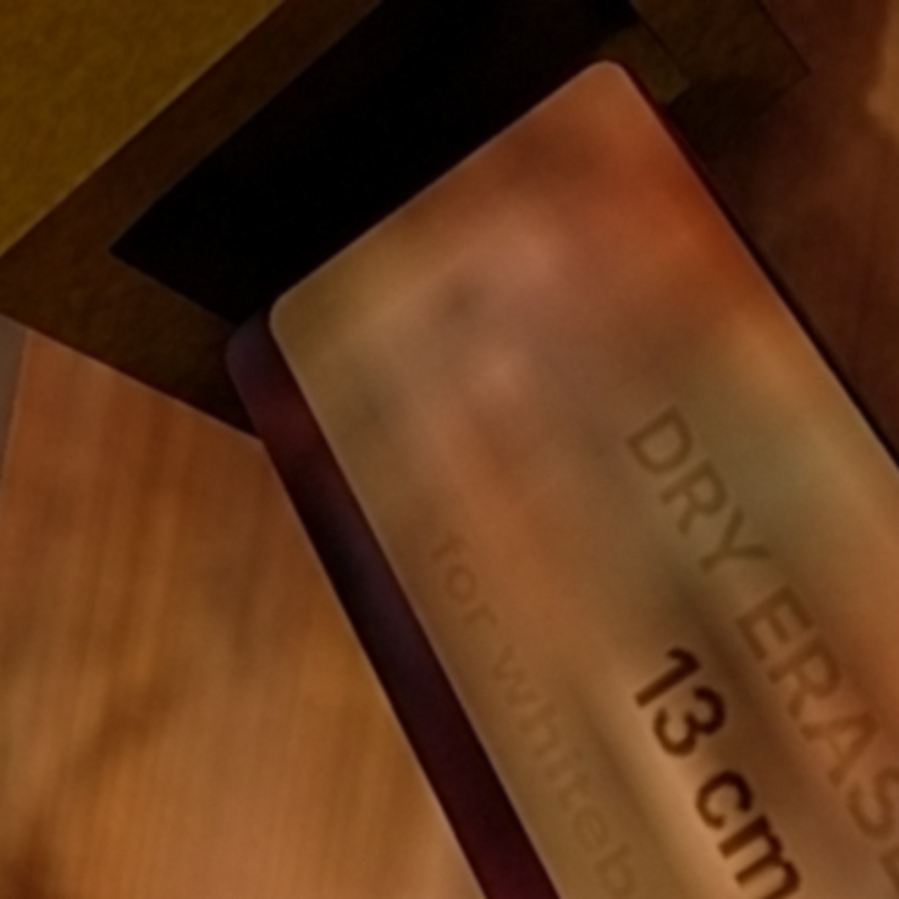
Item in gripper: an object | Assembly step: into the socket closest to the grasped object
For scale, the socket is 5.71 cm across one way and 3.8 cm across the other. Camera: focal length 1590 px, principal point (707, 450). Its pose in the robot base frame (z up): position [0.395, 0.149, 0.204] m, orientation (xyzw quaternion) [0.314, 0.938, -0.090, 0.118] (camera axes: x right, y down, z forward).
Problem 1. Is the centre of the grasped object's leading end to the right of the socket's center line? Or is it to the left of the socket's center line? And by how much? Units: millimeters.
Right, 0.6 mm
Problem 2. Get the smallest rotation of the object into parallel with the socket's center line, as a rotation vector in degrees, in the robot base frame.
[7, -1, 2]
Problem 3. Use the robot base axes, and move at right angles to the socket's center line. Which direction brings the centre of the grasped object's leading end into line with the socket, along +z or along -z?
+z
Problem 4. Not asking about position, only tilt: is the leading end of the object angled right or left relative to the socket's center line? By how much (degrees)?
0°
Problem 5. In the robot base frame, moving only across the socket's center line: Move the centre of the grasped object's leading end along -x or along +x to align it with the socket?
-x
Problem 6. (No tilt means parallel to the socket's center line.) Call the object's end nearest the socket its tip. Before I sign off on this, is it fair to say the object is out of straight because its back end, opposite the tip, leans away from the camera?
Yes
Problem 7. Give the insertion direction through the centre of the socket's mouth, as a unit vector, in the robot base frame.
[0.00, -0.96, -0.29]
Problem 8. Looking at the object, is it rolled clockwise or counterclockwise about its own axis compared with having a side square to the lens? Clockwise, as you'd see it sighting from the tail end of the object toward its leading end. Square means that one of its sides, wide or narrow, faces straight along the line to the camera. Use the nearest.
Counterclockwise
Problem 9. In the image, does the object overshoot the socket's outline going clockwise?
Yes.
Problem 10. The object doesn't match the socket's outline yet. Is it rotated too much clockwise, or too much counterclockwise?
It's rotated too much clockwise.
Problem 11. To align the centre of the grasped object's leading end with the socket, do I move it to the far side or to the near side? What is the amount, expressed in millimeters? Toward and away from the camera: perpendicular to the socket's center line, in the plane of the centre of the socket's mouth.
Near side, 13.5 mm
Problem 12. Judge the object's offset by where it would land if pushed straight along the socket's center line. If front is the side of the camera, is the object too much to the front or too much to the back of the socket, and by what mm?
Too much to the back, 13.5 mm.
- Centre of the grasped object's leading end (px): (479, 254)
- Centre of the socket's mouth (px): (418, 159)
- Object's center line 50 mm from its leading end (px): (690, 609)
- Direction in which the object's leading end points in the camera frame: [-0.49, -0.78, 0.39]
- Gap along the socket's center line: 4.4 mm
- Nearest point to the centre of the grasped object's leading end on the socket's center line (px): (433, 185)
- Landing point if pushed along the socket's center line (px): (465, 229)
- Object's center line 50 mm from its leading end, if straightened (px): (675, 588)
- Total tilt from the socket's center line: 8°
